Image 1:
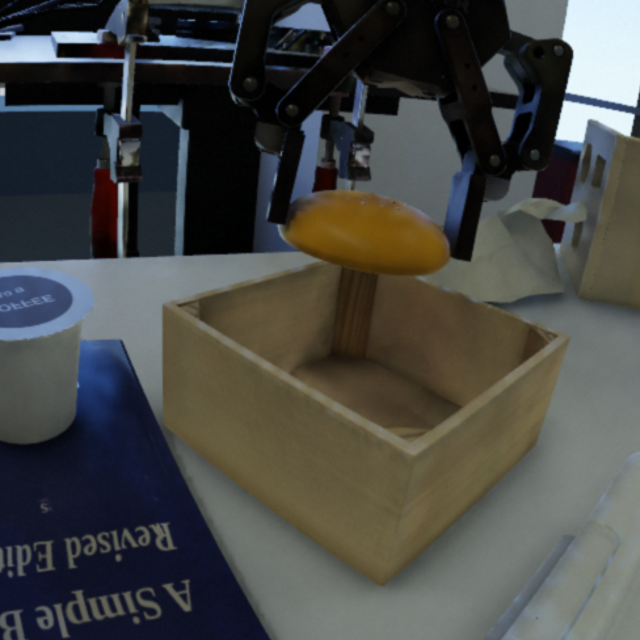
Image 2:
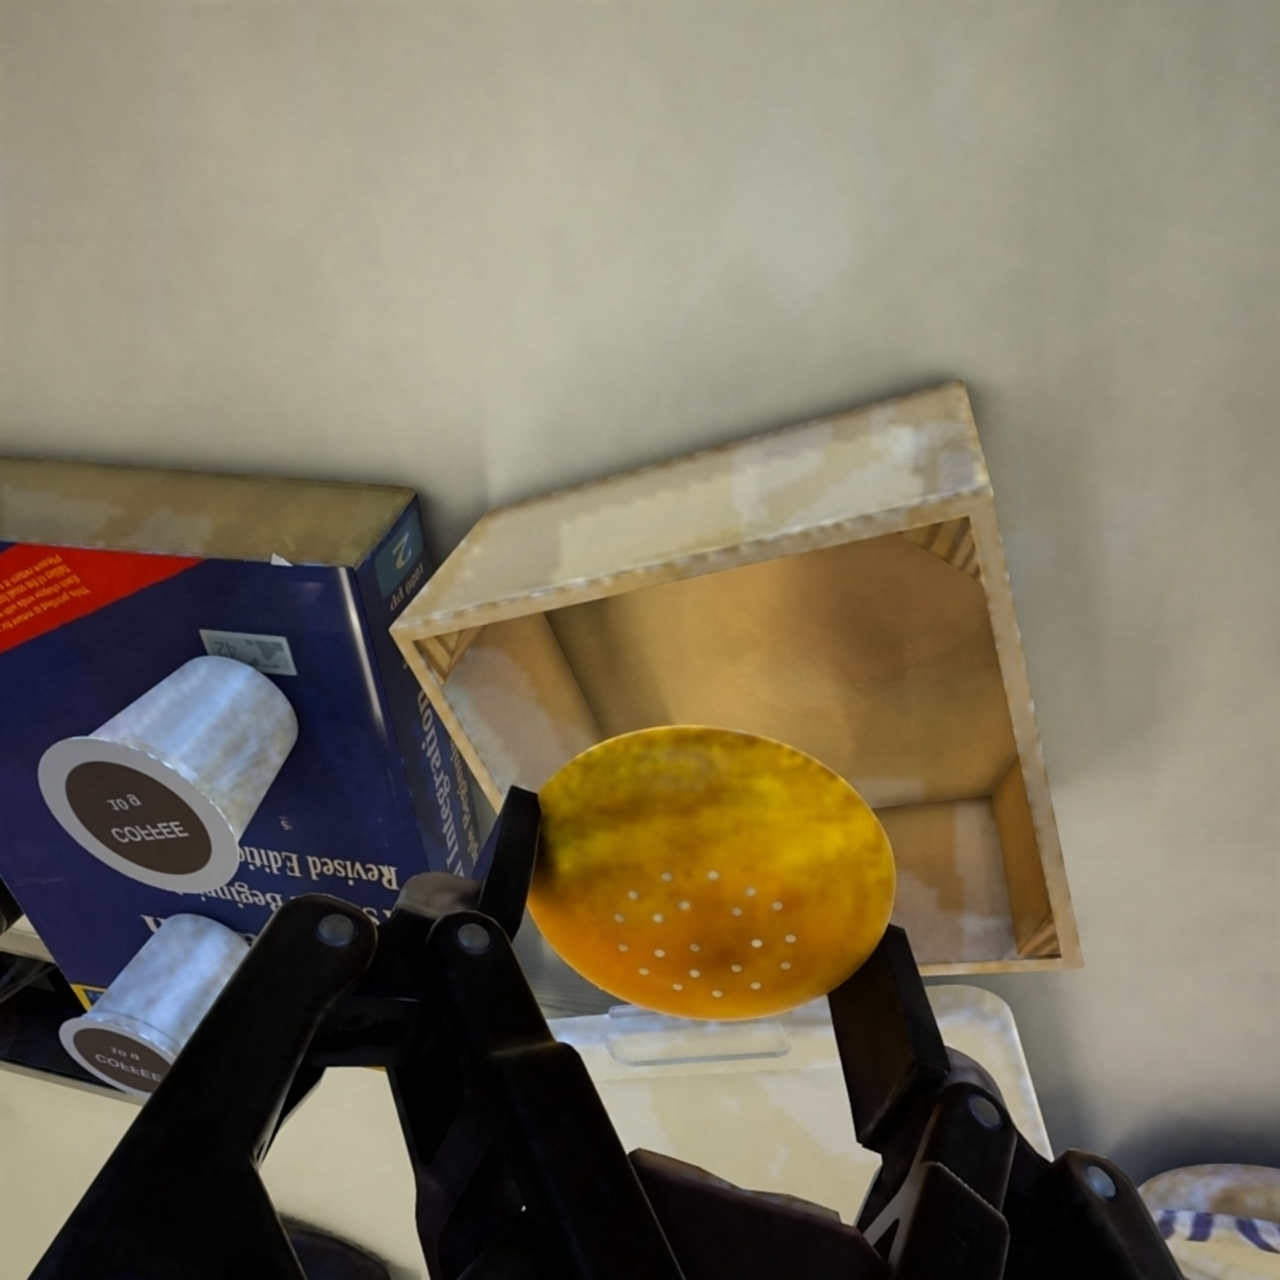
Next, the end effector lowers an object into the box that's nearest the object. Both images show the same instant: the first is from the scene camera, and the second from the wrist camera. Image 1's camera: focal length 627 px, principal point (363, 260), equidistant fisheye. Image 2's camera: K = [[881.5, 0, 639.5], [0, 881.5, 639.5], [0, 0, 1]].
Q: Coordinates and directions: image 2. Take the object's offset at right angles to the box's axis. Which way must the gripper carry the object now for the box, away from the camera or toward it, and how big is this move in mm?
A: Away from the camera, 12 mm.
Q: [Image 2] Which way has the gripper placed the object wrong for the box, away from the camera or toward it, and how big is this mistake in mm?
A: Toward the camera, 12 mm.
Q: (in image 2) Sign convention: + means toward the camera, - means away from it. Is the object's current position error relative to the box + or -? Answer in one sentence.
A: The error is +.
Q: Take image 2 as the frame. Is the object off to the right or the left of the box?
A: It's off to the left.
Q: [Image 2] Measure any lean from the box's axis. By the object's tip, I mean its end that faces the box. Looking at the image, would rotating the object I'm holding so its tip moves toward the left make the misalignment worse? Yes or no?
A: Yes
